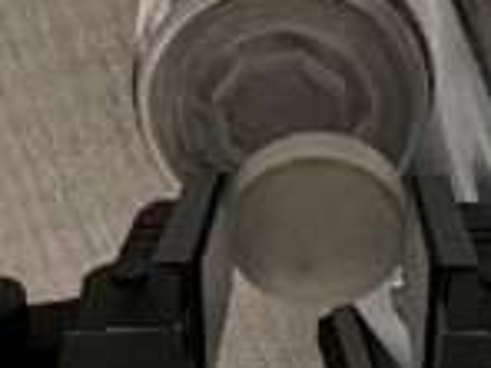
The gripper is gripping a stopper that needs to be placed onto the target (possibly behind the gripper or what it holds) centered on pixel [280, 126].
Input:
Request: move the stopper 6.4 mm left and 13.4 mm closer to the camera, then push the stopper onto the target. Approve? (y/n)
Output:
No. Swing the stopper's rear end 3 degrees closer to the camera, pivoting on its leading end. Then make that move, and push it straight on.
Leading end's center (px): (317, 210)
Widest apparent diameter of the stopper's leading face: 176 px
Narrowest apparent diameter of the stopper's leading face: 149 px
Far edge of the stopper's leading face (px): (315, 282)
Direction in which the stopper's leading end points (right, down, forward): [0.05, -0.45, 0.89]
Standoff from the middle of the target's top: 4.9 mm
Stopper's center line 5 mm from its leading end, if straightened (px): (317, 225)
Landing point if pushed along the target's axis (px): (317, 197)
